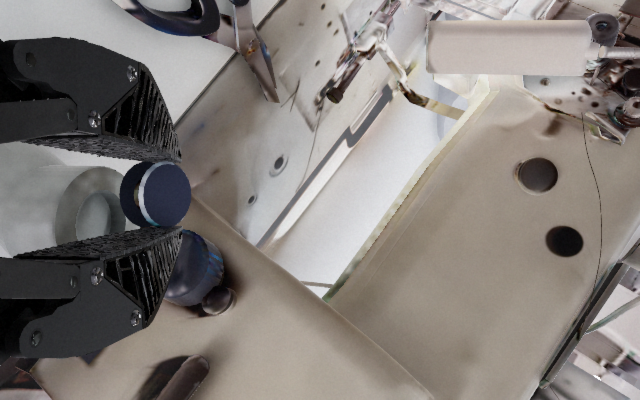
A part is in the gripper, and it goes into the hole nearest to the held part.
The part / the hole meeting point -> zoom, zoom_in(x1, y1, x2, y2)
zoom_in(50, 110, 240, 300)
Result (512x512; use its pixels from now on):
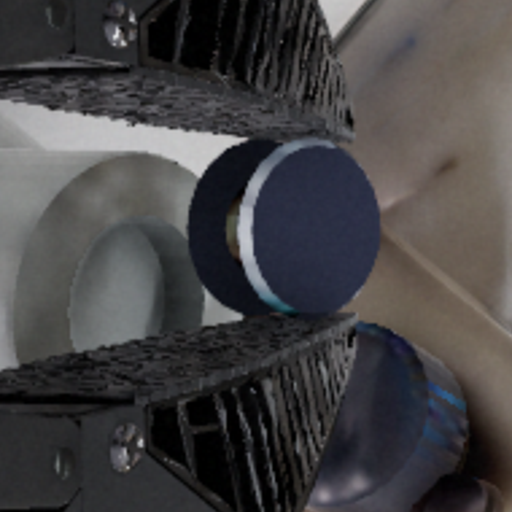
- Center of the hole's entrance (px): [140, 305]
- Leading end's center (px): [256, 227]
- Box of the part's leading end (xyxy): [180, 138, 324, 315]
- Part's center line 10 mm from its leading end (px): [303, 229]
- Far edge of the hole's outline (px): [205, 306]
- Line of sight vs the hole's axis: 46°
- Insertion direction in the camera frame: [-0.94, -0.03, 0.34]

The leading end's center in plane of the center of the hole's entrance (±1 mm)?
No
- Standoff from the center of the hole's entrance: 18.8 mm
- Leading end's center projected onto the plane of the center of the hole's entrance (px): [154, 223]

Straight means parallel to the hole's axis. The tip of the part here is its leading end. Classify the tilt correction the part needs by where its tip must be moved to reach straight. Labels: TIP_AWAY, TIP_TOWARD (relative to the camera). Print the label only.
TIP_TOWARD

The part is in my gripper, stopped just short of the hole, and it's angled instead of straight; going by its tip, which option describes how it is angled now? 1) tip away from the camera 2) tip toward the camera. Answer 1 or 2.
1

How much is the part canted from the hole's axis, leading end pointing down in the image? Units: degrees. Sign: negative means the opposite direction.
0

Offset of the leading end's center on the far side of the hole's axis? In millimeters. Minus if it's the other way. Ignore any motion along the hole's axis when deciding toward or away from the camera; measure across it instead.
1.6
